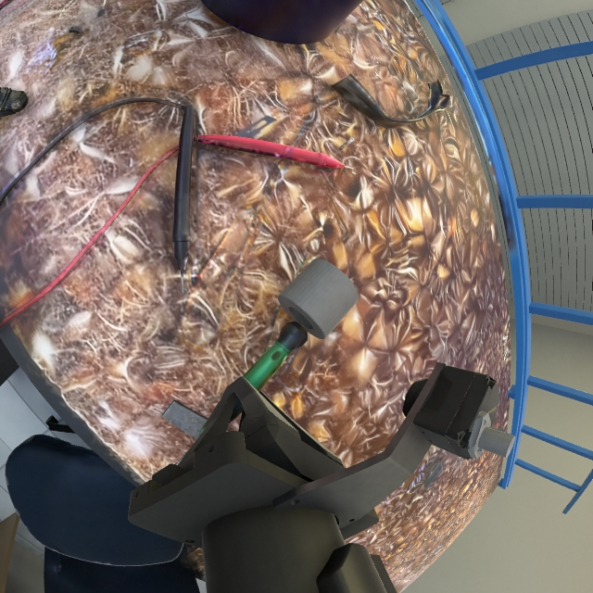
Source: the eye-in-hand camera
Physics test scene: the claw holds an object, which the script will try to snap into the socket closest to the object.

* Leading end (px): (300, 327)
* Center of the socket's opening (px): (300, 318)
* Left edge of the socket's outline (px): (288, 307)
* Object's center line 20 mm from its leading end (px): (281, 349)
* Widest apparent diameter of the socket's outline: 33 px
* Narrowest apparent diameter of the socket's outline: 7 px
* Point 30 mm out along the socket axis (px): (270, 350)
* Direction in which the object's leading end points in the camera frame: [0.64, -0.71, 0.28]
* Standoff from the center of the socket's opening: 4.3 mm
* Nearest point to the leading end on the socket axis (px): (296, 322)
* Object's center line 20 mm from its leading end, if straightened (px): (280, 348)
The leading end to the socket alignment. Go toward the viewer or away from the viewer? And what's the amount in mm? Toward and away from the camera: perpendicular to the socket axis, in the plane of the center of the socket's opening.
Unclear from this view: somewhere between 6.0 mm toward and 8.0 mm away. A closer look or another angle would help.
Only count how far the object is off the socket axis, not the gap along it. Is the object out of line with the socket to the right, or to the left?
right
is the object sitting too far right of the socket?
yes
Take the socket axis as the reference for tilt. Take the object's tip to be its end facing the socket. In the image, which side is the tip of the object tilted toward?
Left
